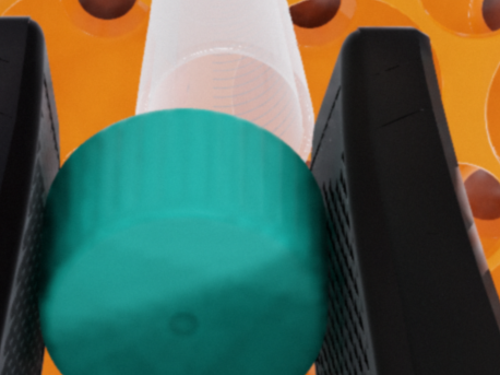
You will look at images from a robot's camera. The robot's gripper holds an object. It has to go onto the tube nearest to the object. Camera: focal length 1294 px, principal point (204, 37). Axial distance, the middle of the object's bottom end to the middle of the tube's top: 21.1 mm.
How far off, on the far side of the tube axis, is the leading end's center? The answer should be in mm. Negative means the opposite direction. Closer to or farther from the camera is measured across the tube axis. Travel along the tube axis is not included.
0
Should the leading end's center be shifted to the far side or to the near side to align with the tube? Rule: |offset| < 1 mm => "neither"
neither
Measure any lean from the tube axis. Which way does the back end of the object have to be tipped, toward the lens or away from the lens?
Toward the lens
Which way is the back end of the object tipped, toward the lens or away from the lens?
Away from the lens
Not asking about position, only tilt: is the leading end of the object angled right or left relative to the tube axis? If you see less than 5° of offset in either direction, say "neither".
neither
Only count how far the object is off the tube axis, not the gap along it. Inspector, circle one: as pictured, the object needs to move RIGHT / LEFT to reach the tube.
Right
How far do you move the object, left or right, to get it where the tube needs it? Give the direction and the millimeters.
3 mm right
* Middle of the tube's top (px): (224, 127)
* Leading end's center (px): (185, 226)
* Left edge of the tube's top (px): (133, 128)
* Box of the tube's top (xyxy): [133, 42, 313, 210]
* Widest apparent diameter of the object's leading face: 281 px
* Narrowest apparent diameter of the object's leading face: 227 px
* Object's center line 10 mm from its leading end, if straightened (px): (183, 291)
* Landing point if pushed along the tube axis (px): (187, 123)
